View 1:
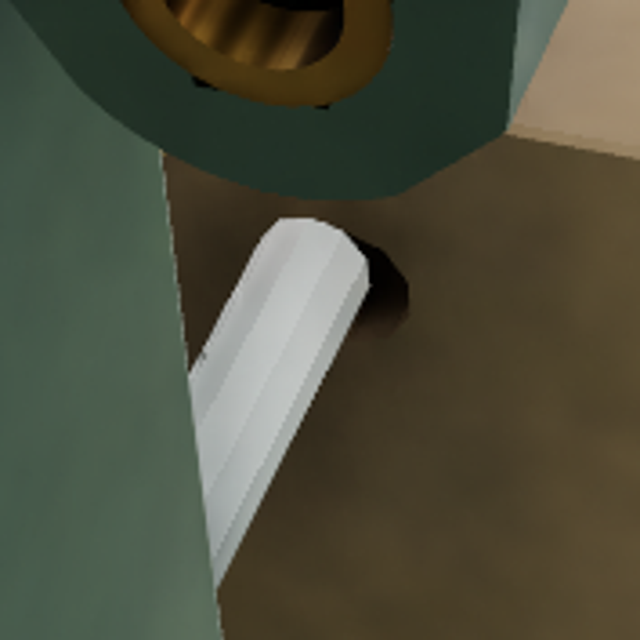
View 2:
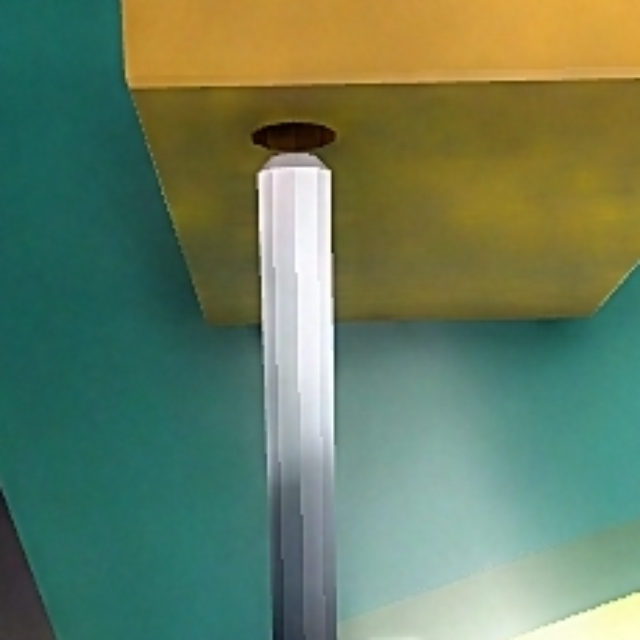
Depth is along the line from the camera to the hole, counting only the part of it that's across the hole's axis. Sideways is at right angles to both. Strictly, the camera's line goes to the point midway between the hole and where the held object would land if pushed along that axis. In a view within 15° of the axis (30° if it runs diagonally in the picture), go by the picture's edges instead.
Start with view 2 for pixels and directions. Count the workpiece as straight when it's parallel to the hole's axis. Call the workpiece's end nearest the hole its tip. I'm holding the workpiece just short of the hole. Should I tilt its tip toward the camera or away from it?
Away from the camera.
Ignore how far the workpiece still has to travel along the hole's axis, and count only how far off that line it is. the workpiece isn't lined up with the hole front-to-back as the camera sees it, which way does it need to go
back, away from the camera
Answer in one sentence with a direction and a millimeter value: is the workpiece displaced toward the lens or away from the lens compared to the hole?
It is displaced 4.2 mm toward the lens.
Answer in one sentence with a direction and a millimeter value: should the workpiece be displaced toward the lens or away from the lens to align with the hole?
It should be displaced 4.2 mm away from the lens.
